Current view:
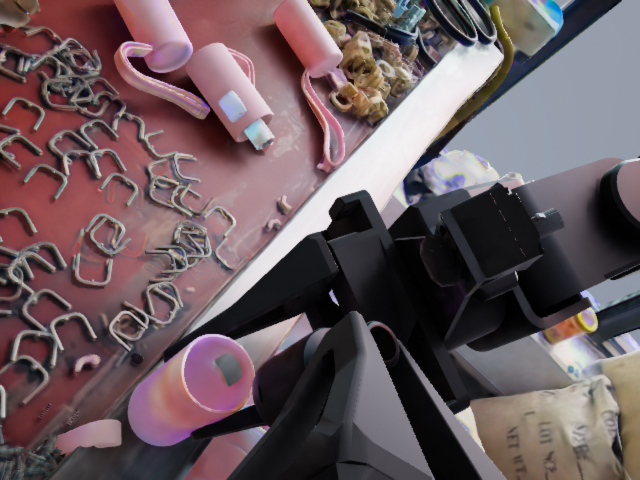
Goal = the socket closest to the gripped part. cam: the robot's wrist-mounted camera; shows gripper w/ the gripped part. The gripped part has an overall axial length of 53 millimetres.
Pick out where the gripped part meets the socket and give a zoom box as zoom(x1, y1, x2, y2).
zoom(140, 200, 420, 480)
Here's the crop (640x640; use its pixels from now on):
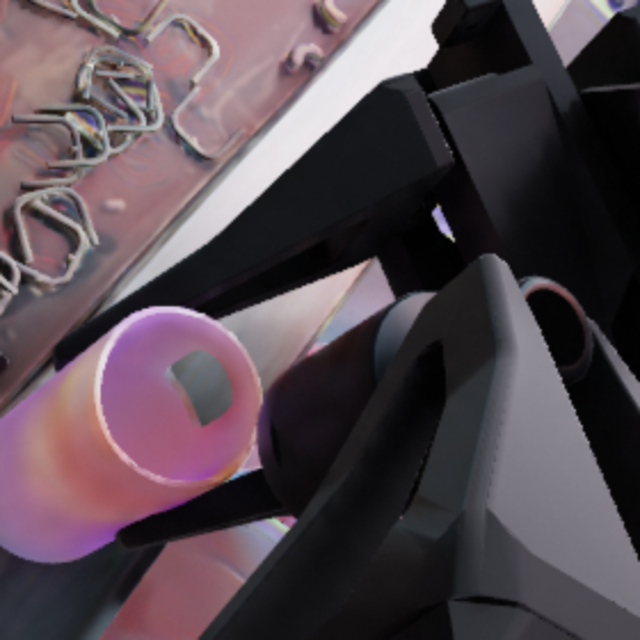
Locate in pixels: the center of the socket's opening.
(181, 395)
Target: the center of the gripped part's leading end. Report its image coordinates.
(331, 448)
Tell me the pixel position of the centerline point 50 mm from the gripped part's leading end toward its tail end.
(540, 334)
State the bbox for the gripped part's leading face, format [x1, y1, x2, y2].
[253, 362, 404, 539]
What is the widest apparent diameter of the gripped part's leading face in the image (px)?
182 px
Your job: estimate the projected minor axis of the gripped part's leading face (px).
144 px
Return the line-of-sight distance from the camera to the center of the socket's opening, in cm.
22.5 cm
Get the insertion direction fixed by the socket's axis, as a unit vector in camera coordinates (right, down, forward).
[-0.56, 0.45, 0.69]
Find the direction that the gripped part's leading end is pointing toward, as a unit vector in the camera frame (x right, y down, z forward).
[-0.58, 0.47, 0.67]
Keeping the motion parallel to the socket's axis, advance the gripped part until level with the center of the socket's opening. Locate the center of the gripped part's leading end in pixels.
(261, 483)
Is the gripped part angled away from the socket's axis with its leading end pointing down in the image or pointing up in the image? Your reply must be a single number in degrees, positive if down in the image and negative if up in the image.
+1
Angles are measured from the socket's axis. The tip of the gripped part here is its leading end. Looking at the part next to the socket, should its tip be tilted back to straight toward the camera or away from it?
Its tip should be tilted back away from the camera.
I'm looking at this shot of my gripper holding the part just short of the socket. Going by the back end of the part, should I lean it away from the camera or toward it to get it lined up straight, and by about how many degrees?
Toward the camera, 2°
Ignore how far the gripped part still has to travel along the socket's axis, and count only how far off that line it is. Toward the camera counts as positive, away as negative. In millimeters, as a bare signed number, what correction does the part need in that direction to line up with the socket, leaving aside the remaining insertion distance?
5.7
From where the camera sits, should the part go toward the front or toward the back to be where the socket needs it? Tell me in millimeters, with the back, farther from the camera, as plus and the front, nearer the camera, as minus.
-5.7 mm
